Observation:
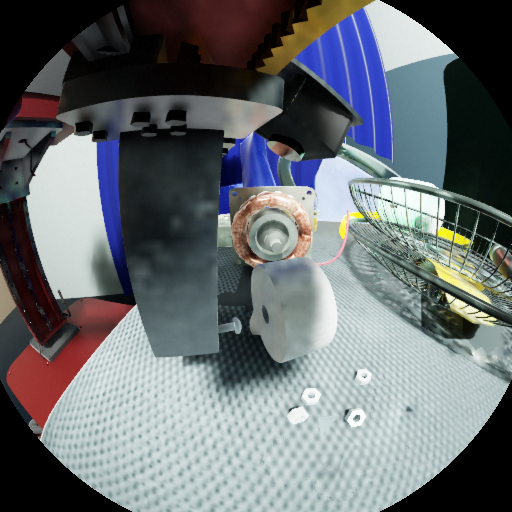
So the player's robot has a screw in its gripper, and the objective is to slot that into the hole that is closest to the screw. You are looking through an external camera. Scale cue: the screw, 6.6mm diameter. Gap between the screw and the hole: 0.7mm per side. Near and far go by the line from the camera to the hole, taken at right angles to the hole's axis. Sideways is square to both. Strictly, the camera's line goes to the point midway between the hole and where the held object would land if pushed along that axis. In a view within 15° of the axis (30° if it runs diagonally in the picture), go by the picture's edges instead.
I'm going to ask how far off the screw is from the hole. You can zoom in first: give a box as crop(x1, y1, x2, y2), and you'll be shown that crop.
crop(190, 260, 290, 360)
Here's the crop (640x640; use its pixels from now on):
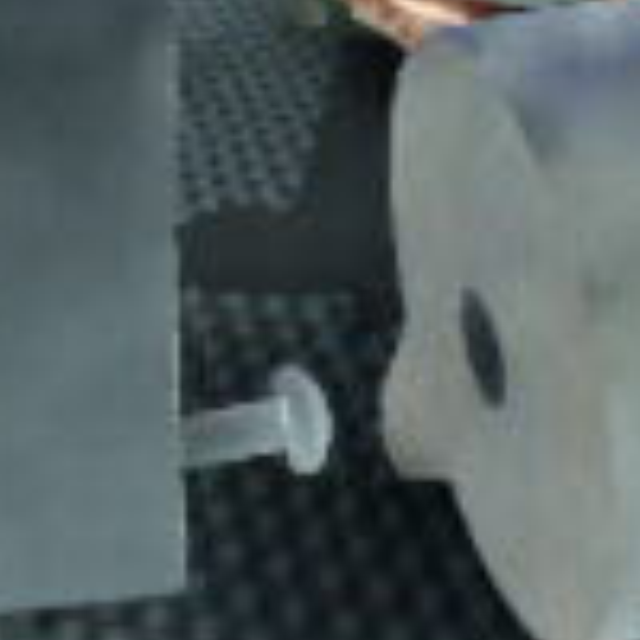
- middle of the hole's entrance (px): (482, 348)
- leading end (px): (325, 413)
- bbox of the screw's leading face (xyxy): [311, 363, 339, 464]
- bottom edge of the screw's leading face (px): (337, 464)
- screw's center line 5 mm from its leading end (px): (246, 430)
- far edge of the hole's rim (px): (466, 353)
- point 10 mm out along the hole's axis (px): (325, 383)
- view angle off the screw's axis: 82 deg

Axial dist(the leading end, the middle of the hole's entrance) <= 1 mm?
no
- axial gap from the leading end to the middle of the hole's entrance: 10 mm
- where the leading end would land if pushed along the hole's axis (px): (479, 379)
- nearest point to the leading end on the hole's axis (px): (323, 383)
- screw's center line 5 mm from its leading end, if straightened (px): (246, 430)

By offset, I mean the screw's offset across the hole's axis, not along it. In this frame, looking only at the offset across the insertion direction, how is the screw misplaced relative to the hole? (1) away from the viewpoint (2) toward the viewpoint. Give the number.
1

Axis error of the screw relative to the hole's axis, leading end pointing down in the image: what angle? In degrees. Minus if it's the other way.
0
